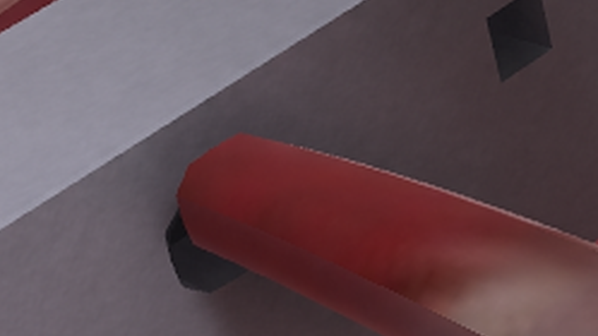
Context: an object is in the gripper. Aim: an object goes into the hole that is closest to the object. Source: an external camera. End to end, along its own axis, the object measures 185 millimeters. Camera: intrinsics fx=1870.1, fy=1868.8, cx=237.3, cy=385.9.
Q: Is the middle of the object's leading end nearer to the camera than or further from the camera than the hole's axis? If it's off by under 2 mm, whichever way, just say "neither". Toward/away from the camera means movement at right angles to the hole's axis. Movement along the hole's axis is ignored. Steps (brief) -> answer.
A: Leading end at x=227, y=189, hole at x=226, y=229
Gap along the axis ≈ 5.7 mm
Pushed straight in, it lands at x=186, y=172
Its miss has a component of 59.3 px nearer to the camera
Scale that way ≈ 9.56 px/mm
Offset = 59.3 / 9.56 = 6.2 mm
Answer: nearer
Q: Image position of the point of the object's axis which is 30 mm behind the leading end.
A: x=487, y=301
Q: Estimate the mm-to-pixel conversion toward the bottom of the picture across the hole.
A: 12.1
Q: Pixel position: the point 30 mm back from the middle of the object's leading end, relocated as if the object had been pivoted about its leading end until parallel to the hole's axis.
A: x=488, y=302
